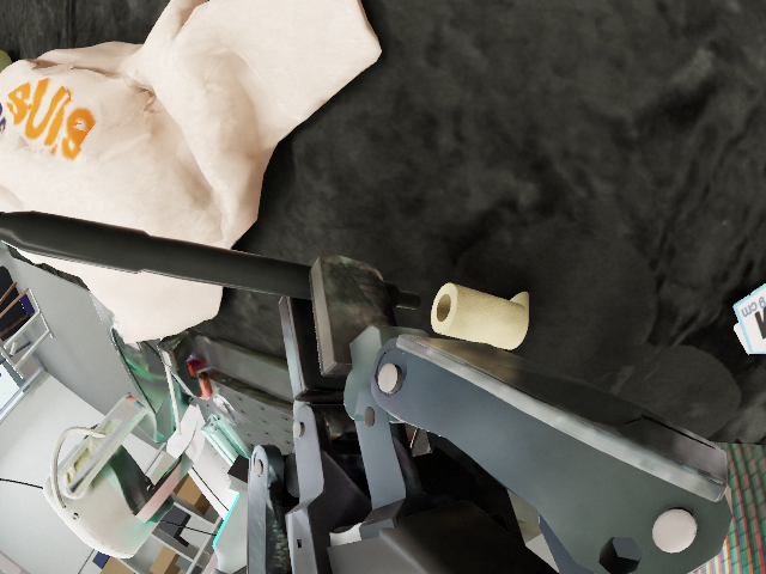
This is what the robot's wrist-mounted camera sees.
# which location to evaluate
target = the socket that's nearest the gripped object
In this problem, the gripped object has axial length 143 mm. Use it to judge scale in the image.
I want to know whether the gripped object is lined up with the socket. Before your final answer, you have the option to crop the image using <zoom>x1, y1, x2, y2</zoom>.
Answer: <zoom>350, 240, 470, 360</zoom>
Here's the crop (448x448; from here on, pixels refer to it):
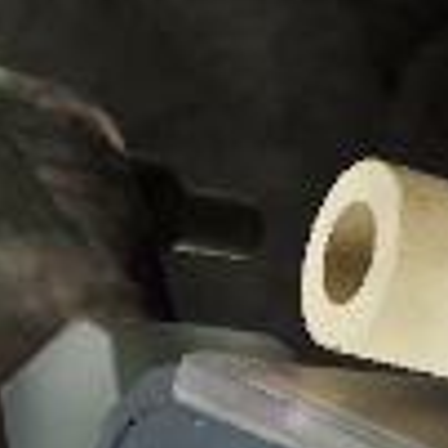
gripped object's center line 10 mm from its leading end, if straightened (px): (151, 203)
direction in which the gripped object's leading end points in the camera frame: [0.76, 0.15, 0.63]
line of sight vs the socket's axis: 63 deg

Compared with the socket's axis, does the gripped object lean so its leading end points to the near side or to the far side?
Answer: far side
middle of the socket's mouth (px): (348, 252)
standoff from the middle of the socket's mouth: 12.3 mm
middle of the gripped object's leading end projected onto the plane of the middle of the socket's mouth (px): (349, 256)
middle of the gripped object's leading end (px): (242, 228)
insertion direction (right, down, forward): [0.92, 0.25, 0.30]
